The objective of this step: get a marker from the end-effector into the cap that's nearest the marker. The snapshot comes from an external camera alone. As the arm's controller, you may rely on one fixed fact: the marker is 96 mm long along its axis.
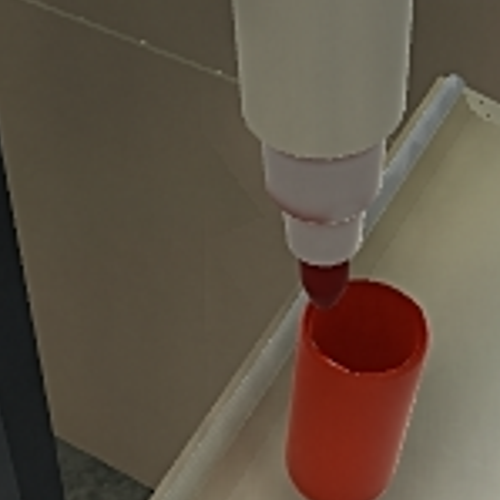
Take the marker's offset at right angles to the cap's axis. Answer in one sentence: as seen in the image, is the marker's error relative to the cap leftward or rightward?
Its error is leftward.
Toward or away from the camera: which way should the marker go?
Away from the camera
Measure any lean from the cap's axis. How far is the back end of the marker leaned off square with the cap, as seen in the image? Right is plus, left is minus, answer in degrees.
-4.4°
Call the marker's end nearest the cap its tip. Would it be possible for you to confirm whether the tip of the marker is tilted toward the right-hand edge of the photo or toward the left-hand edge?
It is tilted toward the right-hand edge.
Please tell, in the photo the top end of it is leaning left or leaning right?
left
